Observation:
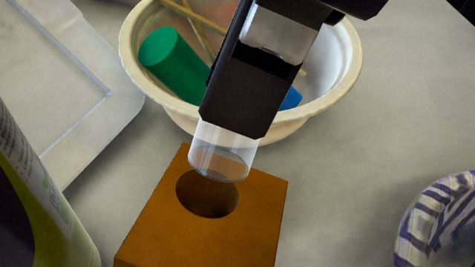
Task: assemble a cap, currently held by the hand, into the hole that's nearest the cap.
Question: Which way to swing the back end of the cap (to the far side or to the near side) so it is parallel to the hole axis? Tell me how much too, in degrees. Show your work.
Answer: If it were straight, the cap would be seen about 48° from end-on
It's seen about 59° from end-on
Its back end leans 59 - 48 = 11° to the far side, so its leading end points to the near side
Final answer: 11° to the near side
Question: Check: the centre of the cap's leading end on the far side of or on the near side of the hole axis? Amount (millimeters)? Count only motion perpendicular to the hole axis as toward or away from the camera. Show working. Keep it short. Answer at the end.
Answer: Leading end at [218, 163], hole at [207, 191]
Gap along the axis ≈ 13.6 mm
Pushed straight in, it lands at [210, 187]
Its miss has a component of 4.6 px to the far side
Scale that way ≈ 1.9 px/mm
Offset = 4.6 / 1.9 = 2.4 mm
Final answer: 2.4 mm to the far side
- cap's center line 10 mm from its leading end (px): [226, 139]
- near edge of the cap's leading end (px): [212, 179]
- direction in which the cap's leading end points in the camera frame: [-0.29, 0.85, 0.43]
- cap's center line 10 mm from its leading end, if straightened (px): [225, 142]
